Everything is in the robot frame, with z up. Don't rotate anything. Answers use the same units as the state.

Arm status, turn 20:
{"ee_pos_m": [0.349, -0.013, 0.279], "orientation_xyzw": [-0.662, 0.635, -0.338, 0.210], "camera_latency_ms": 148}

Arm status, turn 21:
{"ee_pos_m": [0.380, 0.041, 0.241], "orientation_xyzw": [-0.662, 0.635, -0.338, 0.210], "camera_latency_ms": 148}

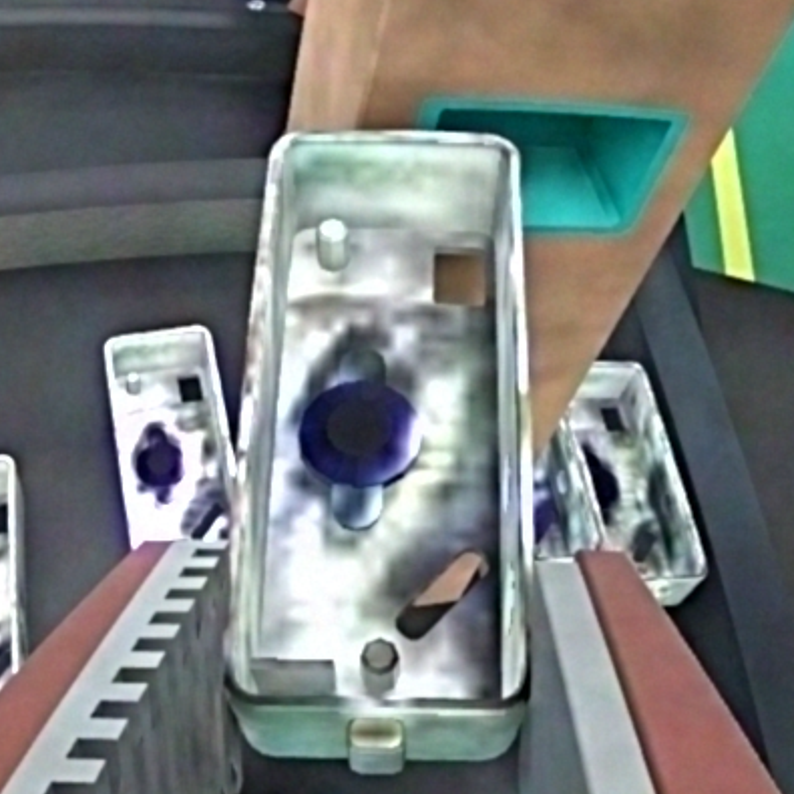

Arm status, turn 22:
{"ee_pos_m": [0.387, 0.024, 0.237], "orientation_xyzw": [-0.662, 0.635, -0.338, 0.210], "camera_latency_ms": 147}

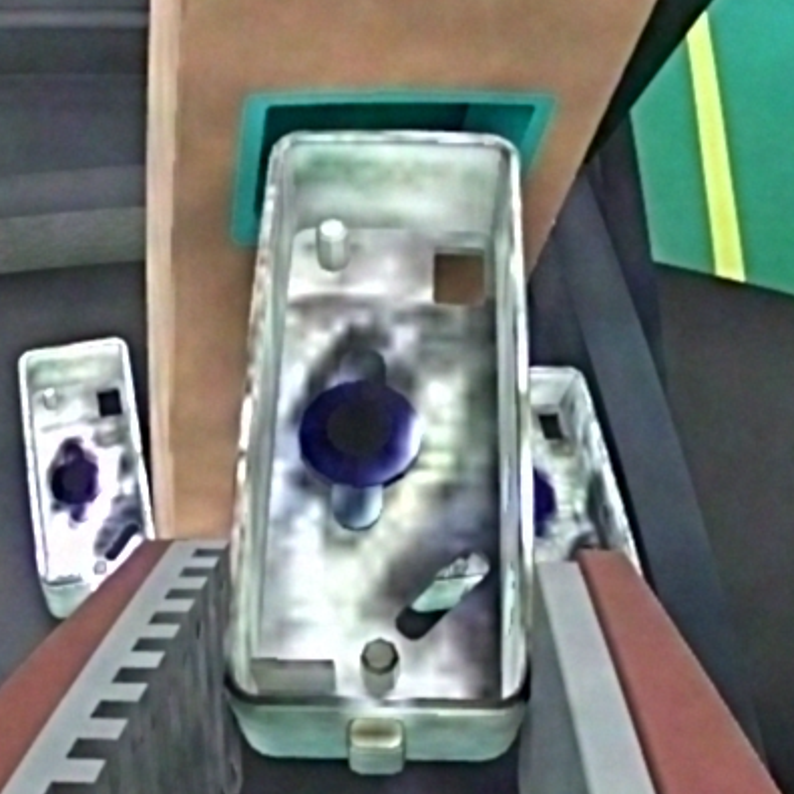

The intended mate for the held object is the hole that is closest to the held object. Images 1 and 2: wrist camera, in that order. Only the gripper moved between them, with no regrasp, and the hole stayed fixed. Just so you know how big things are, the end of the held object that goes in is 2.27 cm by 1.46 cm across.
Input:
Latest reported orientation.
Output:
[-0.662, 0.635, -0.338, 0.210]

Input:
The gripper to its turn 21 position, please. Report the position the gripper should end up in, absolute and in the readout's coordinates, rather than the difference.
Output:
[0.380, 0.041, 0.241]
